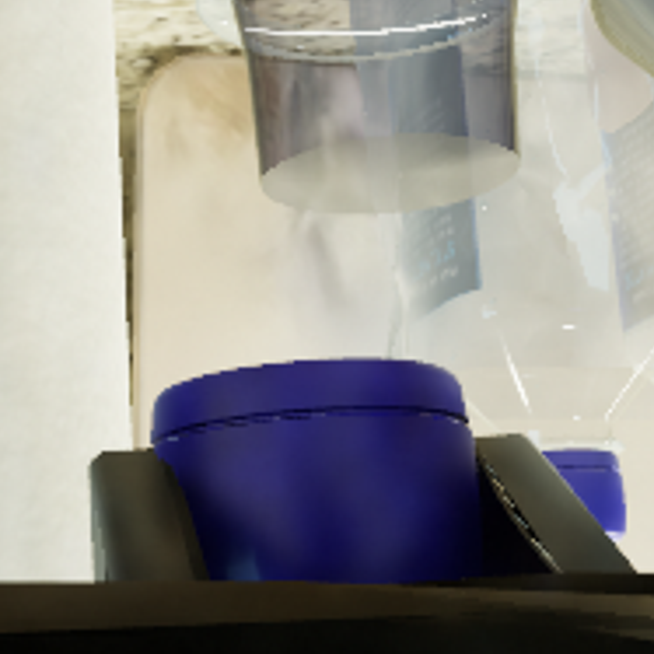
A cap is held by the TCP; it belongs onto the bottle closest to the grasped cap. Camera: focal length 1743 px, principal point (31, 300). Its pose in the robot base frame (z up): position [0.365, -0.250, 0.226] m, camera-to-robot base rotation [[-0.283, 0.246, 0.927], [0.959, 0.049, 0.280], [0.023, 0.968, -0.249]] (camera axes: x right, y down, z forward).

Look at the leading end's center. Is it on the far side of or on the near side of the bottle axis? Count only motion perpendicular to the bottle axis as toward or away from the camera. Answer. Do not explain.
far side
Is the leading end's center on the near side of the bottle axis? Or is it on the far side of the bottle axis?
far side
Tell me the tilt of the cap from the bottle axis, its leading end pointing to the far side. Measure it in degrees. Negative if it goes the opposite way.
-1
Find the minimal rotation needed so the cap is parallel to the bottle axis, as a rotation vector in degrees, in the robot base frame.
[1, 0, 0]
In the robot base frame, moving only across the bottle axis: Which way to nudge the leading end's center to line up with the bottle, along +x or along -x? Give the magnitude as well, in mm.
-x, 15 mm
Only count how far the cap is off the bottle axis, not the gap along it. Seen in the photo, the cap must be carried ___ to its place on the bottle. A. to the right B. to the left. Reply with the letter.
A
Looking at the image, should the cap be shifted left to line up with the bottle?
No
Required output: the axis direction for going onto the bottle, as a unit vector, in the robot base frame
[0.00, 0.00, -1.00]
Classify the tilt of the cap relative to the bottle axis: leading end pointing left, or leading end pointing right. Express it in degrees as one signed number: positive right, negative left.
-1
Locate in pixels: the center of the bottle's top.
(388, 177)
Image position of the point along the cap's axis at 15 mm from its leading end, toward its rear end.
(317, 546)
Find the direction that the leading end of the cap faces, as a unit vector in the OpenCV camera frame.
[-0.05, -0.97, 0.24]
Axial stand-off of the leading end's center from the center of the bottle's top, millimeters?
17 mm
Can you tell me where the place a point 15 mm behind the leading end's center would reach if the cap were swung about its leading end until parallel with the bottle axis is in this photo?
(313, 546)
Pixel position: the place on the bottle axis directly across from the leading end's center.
(402, 356)
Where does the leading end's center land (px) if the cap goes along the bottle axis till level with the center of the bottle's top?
(293, 223)
